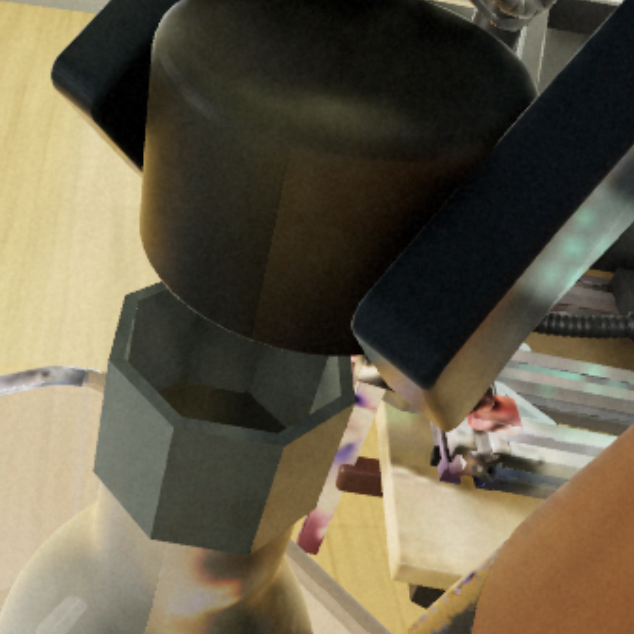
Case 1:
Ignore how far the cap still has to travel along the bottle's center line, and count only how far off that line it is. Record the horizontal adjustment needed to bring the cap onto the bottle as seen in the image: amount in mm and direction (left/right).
3.8 mm left

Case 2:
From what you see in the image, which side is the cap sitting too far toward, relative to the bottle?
The right

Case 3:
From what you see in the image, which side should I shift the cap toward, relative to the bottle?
The left

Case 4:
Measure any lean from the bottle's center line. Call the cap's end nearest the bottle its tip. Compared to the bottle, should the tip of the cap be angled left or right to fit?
Left.

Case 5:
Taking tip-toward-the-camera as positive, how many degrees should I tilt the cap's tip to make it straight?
5 degrees

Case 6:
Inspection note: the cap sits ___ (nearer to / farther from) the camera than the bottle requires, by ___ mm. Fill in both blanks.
Farther from, 3.2 mm

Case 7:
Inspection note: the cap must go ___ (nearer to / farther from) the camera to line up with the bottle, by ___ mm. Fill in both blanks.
Nearer to, 3.2 mm
